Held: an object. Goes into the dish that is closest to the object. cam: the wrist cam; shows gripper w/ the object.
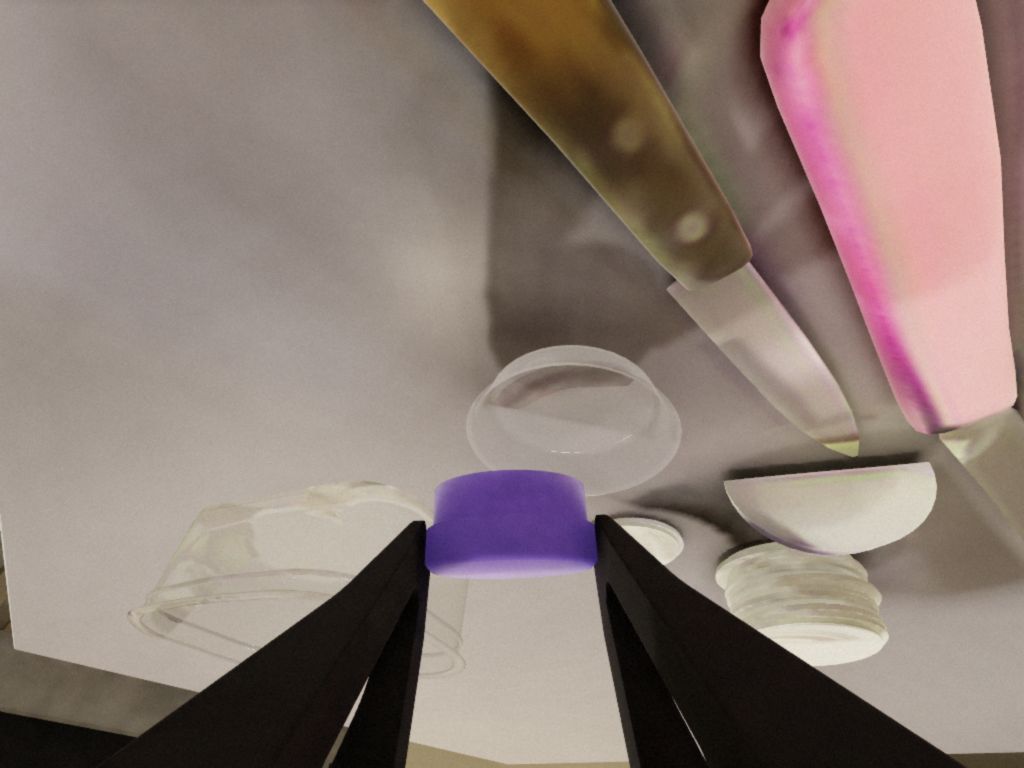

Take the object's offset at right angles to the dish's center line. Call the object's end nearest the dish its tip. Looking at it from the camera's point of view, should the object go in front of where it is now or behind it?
behind

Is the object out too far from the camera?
No

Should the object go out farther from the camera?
Yes

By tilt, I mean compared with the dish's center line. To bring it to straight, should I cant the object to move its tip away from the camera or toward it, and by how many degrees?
Tip away from the camera, 17.1°

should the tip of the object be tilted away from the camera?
yes

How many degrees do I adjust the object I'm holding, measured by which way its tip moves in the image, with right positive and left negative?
7.4°

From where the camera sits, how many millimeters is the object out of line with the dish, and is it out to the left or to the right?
15.1 mm, to the left

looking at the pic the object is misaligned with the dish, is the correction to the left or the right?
to the right

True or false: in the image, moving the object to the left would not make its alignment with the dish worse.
False
